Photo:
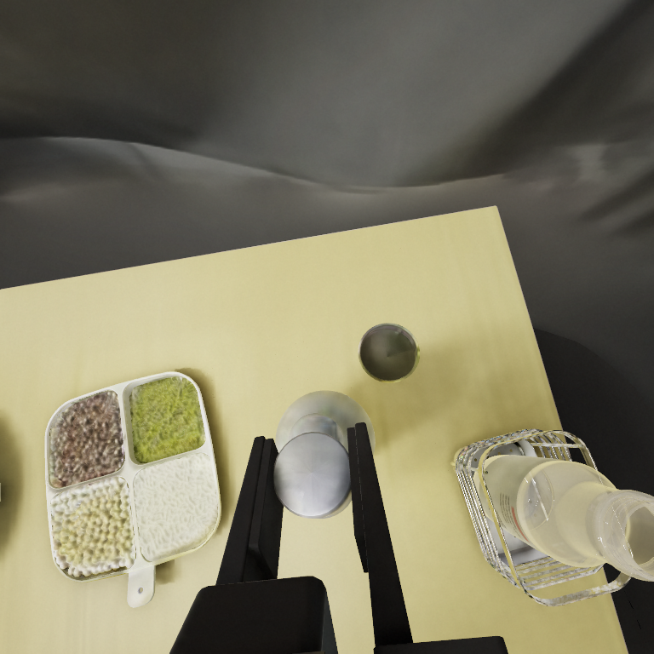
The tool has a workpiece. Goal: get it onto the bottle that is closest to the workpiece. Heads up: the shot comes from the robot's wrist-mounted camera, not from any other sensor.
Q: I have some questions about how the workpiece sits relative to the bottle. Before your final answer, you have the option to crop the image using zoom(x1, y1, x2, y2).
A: zoom(240, 360, 440, 560)
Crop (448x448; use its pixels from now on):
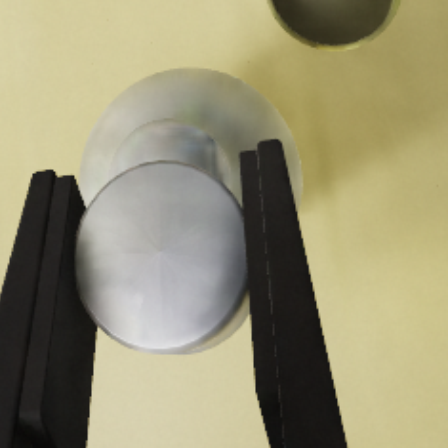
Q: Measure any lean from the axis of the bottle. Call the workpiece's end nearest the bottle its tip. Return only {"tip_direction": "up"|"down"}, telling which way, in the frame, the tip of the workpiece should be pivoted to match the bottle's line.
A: {"tip_direction": "up"}
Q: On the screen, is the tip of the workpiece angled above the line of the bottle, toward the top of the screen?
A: No
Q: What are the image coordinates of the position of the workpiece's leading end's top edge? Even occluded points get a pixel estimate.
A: [185, 182]
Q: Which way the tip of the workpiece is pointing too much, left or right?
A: It points too much to the right.
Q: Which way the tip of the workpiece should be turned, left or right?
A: It should be turned to the left.
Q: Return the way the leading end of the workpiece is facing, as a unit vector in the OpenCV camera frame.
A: [0.14, 0.44, 0.89]
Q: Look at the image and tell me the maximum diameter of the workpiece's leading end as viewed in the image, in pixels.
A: 173 px
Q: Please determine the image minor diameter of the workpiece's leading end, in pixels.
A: 158 px
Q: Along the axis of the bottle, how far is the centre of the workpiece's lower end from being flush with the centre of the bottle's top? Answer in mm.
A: Unclear from nearly end-on: roughly 31 to 52 mm. A look from the side would settle it.
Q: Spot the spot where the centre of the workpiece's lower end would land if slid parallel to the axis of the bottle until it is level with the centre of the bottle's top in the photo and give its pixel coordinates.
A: [198, 249]
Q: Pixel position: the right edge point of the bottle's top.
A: [228, 180]
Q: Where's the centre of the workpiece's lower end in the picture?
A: [182, 265]
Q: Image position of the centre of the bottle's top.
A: [167, 180]
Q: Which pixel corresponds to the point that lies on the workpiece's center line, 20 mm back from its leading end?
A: [163, 253]
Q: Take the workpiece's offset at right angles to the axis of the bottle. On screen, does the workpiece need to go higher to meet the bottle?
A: Yes
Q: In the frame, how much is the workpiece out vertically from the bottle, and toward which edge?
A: 14.6 mm, toward the bottom edge
